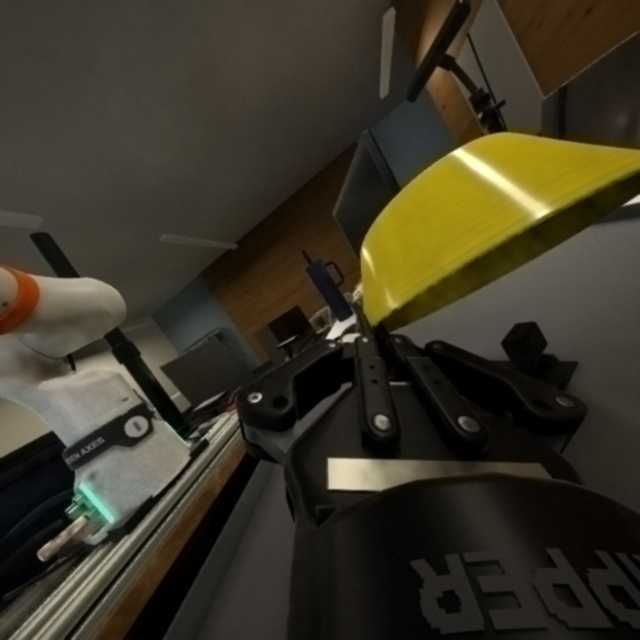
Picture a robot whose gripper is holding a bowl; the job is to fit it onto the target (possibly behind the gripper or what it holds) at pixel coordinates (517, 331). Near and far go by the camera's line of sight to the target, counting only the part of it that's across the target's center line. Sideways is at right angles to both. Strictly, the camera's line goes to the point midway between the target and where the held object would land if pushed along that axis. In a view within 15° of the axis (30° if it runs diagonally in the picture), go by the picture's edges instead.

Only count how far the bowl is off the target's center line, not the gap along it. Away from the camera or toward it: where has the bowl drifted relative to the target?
Toward it
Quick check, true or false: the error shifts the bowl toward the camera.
True
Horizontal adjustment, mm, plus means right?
6.5 mm
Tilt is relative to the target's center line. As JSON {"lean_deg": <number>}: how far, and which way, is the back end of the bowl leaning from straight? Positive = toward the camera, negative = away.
{"lean_deg": -21}
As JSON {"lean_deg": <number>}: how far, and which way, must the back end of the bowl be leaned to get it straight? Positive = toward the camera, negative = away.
{"lean_deg": 21}
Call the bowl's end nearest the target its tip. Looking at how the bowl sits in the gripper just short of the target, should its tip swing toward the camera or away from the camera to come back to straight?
Its tip should swing 21° away from the camera.
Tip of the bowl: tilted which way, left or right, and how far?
6° to the right
